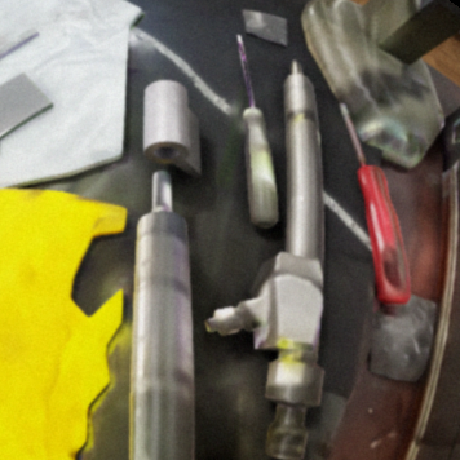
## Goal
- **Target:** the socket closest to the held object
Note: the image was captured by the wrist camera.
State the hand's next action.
Tilt the held object's back end 15.7° away from the viewer, pivoting on its leading end. Shift the held object 2.1 mm to the right and 3.0 mm toward the viewer. Then push it straight in.
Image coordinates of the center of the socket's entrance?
(166, 153)
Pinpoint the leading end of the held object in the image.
(161, 175)
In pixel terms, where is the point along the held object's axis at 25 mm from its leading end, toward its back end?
(162, 218)
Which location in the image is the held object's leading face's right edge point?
(170, 175)
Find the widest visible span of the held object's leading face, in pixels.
17
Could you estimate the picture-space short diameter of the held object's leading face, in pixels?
11
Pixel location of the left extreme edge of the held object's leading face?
(153, 175)
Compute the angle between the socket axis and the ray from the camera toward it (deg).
57.2
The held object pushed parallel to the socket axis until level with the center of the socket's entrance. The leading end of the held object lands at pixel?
(161, 156)
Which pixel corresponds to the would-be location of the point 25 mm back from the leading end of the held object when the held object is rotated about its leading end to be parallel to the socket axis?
(162, 226)
